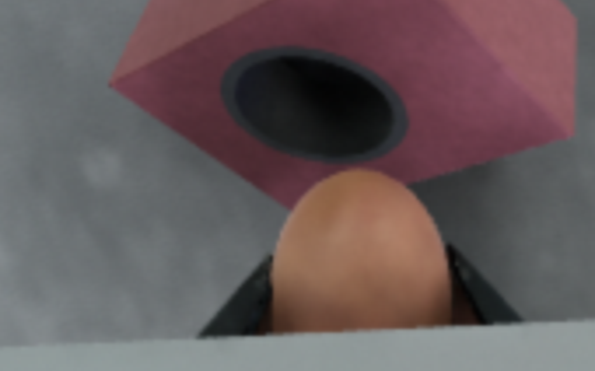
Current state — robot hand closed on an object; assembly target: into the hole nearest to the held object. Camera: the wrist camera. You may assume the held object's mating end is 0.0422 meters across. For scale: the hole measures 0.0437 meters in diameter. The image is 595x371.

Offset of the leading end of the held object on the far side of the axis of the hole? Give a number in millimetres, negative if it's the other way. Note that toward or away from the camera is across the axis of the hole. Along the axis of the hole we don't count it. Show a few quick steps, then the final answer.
Leading end at (356, 173), hole at (313, 110)
Gap along the axis ≈ 17.6 mm
Pushed straight in, it lands at (369, 117)
Its miss has a component of 6.4 px to the near side
Scale that way ≈ 2.15 px/mm
Offset = 6.4 / 2.15 = 3.0 mm
Answer: -3.0

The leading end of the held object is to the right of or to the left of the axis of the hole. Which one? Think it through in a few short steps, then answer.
Leading end at (356, 173), hole at (313, 110)
Gap along the axis ≈ 17.6 mm
Pushed straight in, it lands at (369, 117)
Its miss has a component of 55.4 px right
Scale that way ≈ 3.75 px/mm
Offset = 55.4 / 3.75 = 14.8 mm
Answer: Right

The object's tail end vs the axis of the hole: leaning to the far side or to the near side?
Far side
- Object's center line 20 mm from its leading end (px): (359, 252)
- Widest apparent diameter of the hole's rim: 164 px
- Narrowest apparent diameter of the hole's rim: 93 px
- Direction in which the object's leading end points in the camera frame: [-0.05, -0.89, 0.46]
